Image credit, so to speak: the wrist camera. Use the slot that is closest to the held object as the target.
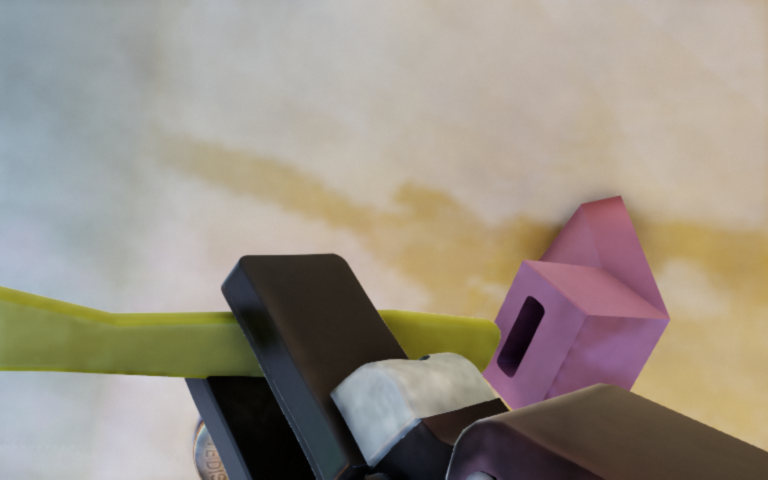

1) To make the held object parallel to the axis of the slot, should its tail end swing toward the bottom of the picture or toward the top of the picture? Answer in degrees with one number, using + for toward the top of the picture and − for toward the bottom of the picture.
-1

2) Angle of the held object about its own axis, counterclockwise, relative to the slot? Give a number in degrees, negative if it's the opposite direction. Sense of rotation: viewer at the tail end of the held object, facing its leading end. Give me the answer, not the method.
1

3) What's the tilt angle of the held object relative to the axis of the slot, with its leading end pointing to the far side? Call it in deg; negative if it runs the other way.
5

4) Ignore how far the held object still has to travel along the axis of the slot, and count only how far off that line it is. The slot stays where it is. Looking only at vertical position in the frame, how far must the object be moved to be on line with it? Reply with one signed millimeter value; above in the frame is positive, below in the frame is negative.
+3.1 mm

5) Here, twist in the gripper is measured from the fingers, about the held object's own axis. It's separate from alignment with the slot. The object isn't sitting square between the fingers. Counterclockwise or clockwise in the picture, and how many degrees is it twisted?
Counterclockwise, 19°

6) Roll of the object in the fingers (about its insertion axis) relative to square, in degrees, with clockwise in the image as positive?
-19°

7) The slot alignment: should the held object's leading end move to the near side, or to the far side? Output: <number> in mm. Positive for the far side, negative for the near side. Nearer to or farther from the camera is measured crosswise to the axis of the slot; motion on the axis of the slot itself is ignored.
2.6

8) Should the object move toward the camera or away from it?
away

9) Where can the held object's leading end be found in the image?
[491, 351]

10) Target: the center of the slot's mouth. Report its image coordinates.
[520, 337]

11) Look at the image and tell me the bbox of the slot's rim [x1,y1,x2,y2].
[496, 296, 544, 377]

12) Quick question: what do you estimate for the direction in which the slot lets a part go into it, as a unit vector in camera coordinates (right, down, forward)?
[0.83, 0.09, 0.55]

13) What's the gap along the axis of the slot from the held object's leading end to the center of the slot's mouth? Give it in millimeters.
10.8 mm

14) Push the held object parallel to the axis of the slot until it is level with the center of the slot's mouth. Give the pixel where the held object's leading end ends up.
[528, 351]

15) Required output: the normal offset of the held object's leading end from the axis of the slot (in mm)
4.0 mm
